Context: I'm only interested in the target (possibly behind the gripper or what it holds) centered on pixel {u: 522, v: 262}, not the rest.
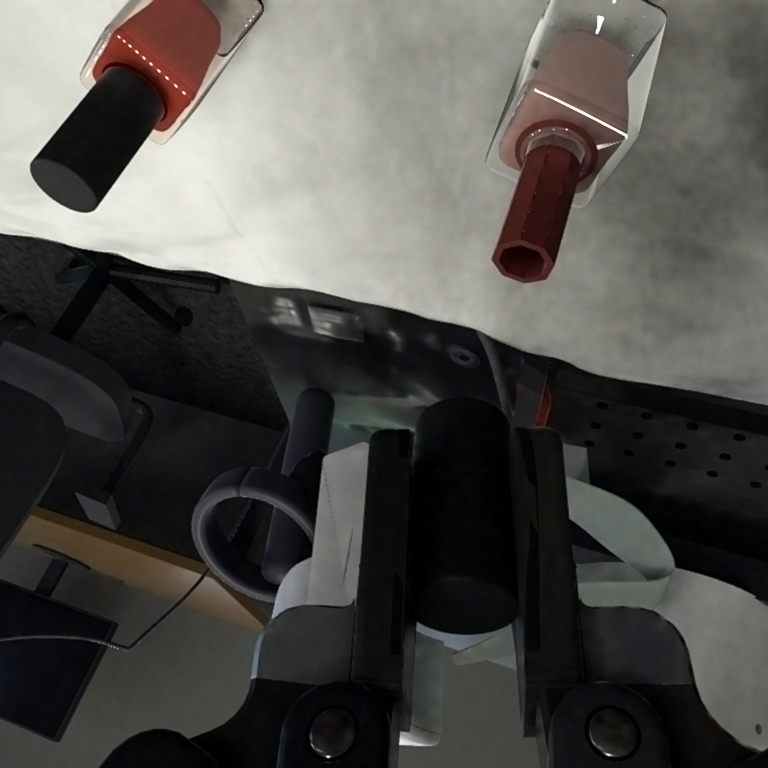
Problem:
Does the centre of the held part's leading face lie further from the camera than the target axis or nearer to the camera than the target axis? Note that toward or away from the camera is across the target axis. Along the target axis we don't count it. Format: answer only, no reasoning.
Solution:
Further

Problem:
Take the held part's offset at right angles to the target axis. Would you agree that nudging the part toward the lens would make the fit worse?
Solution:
No

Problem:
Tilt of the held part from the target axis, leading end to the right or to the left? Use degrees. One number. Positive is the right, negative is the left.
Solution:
-13

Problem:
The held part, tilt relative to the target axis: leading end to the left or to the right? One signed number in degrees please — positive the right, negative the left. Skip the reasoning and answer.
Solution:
-13

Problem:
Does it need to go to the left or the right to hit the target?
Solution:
right

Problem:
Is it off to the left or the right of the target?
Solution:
left

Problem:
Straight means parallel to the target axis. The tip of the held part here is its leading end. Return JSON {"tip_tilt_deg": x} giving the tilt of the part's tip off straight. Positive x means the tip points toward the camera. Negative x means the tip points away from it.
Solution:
{"tip_tilt_deg": -18}

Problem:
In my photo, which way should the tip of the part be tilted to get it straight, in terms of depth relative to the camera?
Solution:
Toward the camera

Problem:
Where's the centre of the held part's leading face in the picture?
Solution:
[462, 429]

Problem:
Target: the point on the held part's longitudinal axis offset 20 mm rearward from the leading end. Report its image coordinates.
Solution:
[462, 523]

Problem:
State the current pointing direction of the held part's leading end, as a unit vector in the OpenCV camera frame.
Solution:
[0.08, -0.69, 0.72]

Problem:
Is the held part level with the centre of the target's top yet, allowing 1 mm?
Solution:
No

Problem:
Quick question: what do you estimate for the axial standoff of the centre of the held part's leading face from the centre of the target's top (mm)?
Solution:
38 mm

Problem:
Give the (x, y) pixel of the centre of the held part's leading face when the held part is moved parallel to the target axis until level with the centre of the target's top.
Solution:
[513, 268]

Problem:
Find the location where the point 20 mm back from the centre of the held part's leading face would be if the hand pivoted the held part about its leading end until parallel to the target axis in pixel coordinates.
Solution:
[429, 533]
